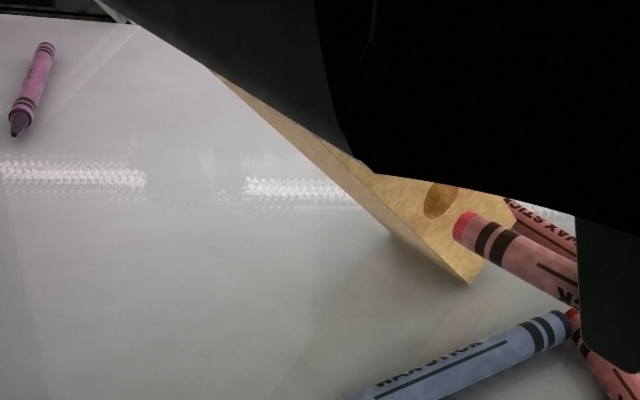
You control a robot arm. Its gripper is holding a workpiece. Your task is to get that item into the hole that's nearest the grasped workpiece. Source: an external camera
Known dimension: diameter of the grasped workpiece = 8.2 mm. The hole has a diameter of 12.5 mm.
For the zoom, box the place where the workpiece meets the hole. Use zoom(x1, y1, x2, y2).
zoom(370, 110, 590, 330)
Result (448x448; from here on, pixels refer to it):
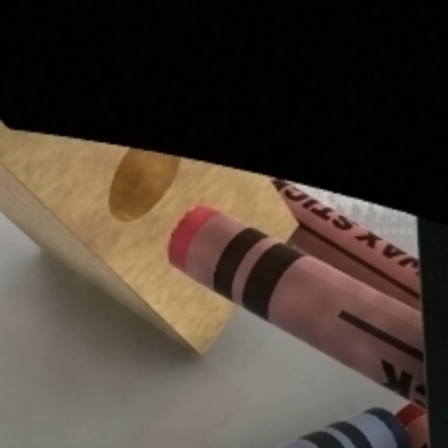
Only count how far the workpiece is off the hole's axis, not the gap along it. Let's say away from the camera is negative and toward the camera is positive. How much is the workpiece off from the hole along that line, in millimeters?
-2.8 mm
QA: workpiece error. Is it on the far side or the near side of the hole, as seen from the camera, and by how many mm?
Far side, 2.8 mm
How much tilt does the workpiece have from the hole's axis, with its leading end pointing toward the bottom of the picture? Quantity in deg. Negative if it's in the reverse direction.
3
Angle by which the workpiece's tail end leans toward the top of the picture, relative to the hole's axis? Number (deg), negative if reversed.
3
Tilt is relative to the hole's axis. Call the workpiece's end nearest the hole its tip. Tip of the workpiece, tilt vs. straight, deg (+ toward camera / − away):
-2°
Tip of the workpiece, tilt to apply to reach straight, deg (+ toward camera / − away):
2°
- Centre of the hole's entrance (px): (146, 173)
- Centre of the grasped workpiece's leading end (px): (187, 235)
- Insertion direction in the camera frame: [-0.64, -0.45, 0.63]
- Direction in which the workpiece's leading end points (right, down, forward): [-0.64, -0.40, 0.65]
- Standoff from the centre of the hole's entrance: 7.1 mm
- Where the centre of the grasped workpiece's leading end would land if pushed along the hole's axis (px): (140, 206)
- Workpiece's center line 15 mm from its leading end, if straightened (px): (298, 302)
